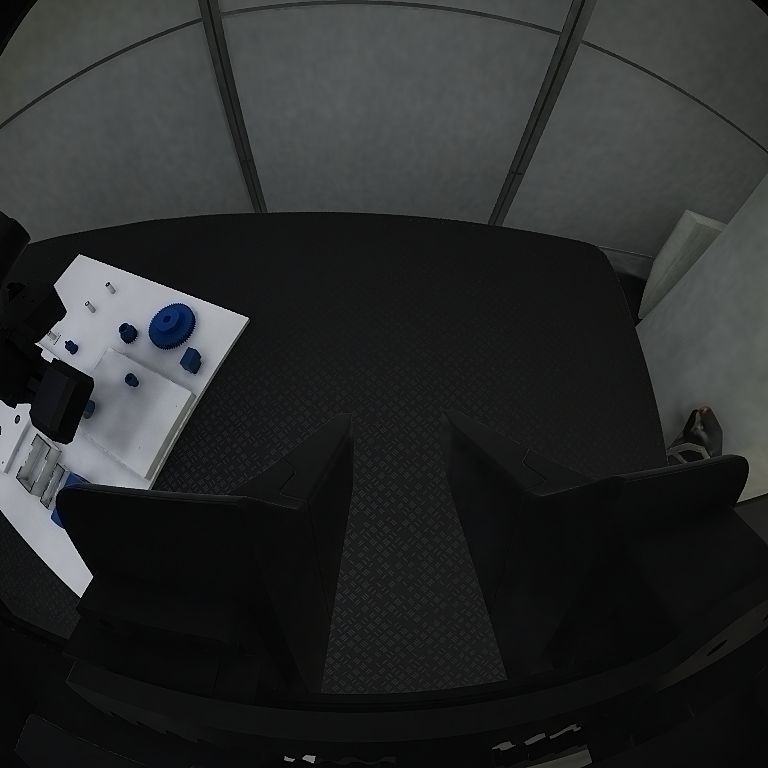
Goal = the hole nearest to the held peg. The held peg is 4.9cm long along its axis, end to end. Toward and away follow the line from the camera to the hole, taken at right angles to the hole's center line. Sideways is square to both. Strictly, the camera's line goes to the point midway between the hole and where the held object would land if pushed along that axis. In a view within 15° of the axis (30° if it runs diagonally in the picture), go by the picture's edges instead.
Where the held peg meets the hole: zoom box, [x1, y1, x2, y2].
[40, 350, 140, 450]
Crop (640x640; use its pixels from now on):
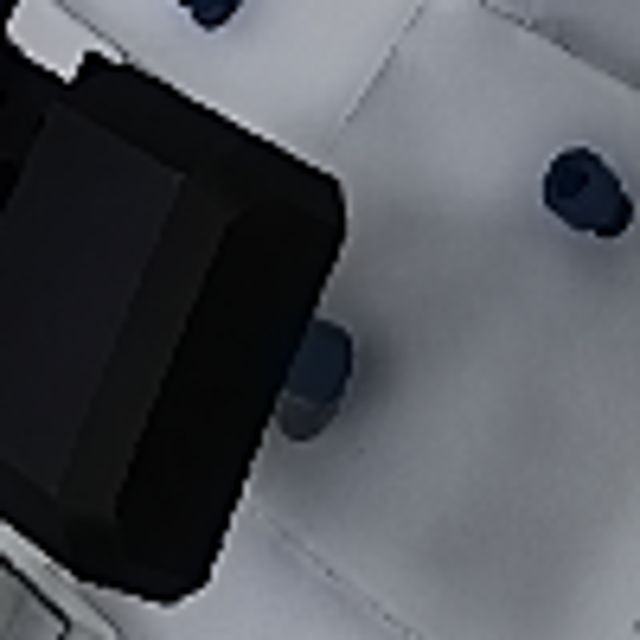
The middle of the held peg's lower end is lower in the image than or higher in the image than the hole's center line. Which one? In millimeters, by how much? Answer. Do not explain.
6.7 mm higher
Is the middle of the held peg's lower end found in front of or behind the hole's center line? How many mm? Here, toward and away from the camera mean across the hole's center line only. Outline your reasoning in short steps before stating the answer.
Leading end at (324, 365), hole at (308, 397)
Gap along the axis ≈ 4.2 mm
Pushed straight in, it lands at (337, 373)
Its miss has a component of 13.7 px toward the viewer
Scale that way ≈ 3.68 px/mm
Offset = 13.7 / 3.68 = 3.7 mm
=> 3.7 mm in front
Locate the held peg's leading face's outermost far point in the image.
(299, 348)
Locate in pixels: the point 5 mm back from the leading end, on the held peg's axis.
(307, 358)
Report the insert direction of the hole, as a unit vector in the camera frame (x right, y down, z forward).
[-0.05, 0.42, 0.91]
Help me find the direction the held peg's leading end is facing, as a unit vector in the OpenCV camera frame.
[-0.01, 0.29, 0.96]
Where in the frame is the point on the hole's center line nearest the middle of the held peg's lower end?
(295, 388)
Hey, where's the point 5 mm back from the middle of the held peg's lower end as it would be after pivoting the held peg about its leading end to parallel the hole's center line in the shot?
(309, 354)
